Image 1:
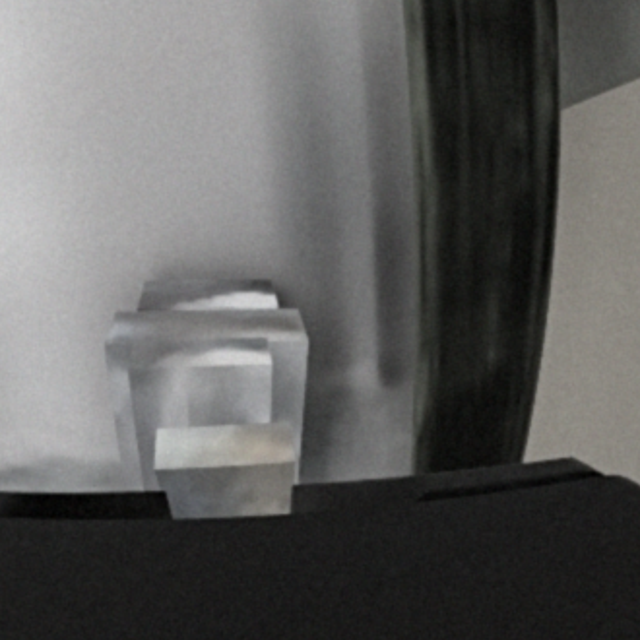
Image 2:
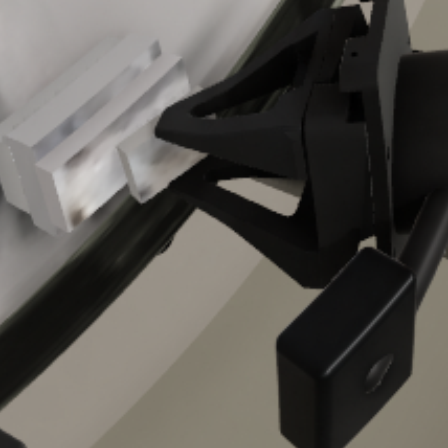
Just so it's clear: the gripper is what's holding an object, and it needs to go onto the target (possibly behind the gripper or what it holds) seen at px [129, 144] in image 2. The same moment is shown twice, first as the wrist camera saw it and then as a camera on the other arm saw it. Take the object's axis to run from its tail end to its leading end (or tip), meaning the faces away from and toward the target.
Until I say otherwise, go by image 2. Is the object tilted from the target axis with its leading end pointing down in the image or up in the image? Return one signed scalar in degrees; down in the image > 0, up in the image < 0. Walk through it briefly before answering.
Leading end at (165, 140)
10 mm back along its center line: (177, 150)
If it were straight, that would be at (182, 146)
The difference has a component of 4.8 px down in the image
At about 2.69 px/mm, that's 4.8 / 2.69 = 1.8 mm
Its tail end leans asin(1.8 / 10) = 10° that way, so its leading end points up in the image
So: -10
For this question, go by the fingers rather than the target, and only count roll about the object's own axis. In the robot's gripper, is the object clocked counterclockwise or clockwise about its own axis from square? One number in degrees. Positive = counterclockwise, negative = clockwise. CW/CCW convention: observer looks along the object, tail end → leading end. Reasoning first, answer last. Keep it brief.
Across its leading end, its midline runs from (123, 170) to (204, 110)
Square in the fingers, that would run from (123, 169) to (205, 111)
So it's rolled about 1° counterclockwise
So: 1
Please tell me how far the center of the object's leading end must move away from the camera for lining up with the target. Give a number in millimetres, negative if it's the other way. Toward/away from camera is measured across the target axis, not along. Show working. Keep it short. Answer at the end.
Image 2: leading end at (165, 140), target at (129, 144)
Image 1: leading end at (230, 487), target at (207, 509)
Let g be the gap along the axis, d the offset away from image 2's camera, and s the offset downward in image 2
s ≈ -6.1 mm
In image 2 it looks 14.1 mm out along the axis: 0.74 g + 0.67 d + 0.01 s = 14.1
In image 1 it looks -4.6 mm out along the axis: 0.71 g - 0.5 d + 0.5 s = -4.6
Solving: g = 7.1 mm, d = 13.2 mm
So: -13.2
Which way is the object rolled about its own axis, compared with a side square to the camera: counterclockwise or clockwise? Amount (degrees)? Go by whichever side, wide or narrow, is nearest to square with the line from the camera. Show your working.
Across its leading end, its midline runs from (123, 170) to (204, 110)
Square to the camera, that would run from (135, 186) to (194, 93)
So it's rolled about 29° clockwise
So: 29 deg clockwise
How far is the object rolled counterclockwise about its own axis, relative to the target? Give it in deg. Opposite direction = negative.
3
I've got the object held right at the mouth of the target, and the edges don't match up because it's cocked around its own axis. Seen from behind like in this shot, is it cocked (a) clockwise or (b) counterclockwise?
b
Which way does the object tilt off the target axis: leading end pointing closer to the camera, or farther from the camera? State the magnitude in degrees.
10 deg farther
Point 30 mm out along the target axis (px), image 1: (209, 612)
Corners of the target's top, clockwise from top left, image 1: (126, 366), (273, 363), (265, 602), (164, 605)
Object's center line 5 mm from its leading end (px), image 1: (231, 507)
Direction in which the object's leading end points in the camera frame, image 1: [-0.09, -0.69, 0.72]
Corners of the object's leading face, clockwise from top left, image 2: (115, 145), (197, 85), (211, 135), (131, 194)
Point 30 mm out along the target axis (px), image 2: (180, 164)
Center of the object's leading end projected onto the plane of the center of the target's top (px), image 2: (153, 136)
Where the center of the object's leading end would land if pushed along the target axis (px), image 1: (229, 466)
